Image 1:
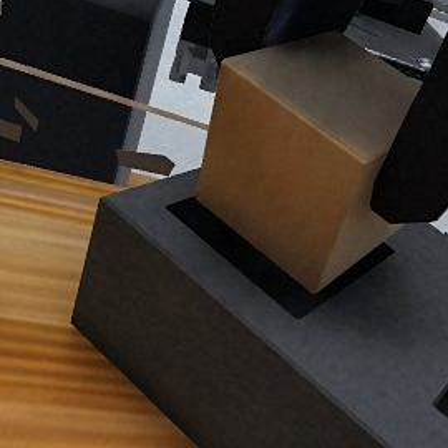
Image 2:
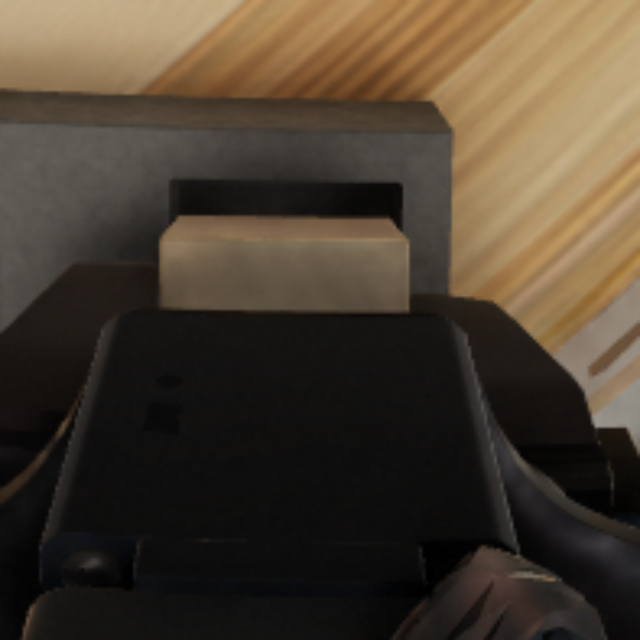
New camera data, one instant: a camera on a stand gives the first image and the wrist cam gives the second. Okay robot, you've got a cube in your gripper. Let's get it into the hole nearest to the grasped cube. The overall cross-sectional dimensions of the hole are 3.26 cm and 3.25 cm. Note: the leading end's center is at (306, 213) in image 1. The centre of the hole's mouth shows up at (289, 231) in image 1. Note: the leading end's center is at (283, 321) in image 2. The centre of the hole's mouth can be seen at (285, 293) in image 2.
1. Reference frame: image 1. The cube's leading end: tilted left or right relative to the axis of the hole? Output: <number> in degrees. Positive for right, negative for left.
4
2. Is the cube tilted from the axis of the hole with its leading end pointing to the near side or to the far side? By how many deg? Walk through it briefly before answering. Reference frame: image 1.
If it were straight, the cube would be seen about 56° from end-on
It's seen about 49° from end-on
Its rear end leans 56 - 49 = 7° to the near side, so its leading end points to the far side
=> Far side, 7 degrees
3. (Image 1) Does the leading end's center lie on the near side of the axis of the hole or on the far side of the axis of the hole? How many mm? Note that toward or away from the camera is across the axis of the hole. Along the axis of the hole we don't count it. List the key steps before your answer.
Image 1: leading end at (306, 213), hole at (289, 231)
Image 2: leading end at (283, 321), hole at (285, 293)
Let g be the gap along the axis, d the offset away from image 1's camera, and s the offset to the right in image 1
s ≈ 1.5 mm
In image 1 it looks 4.3 mm out along the axis: 0.81 g + 0.59 d = 4.3
In image 2 it looks 3.9 mm out along the axis: 0.27 g + 0.85 d + 0.45 s = 3.9
Solving: g = 3.3 mm, d = 2.7 mm
=> Far side, 2.7 mm
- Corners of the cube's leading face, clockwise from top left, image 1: (192, 199), (300, 148), (404, 225), (313, 297)
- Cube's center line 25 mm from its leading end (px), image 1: (341, 108)
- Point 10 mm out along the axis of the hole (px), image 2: (284, 313)
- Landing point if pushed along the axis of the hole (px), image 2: (284, 314)
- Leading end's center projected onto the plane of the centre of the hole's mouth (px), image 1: (300, 226)
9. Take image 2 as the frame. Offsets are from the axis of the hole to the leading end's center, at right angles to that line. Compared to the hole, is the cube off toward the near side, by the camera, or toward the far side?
Toward the far side, 3.1 mm.
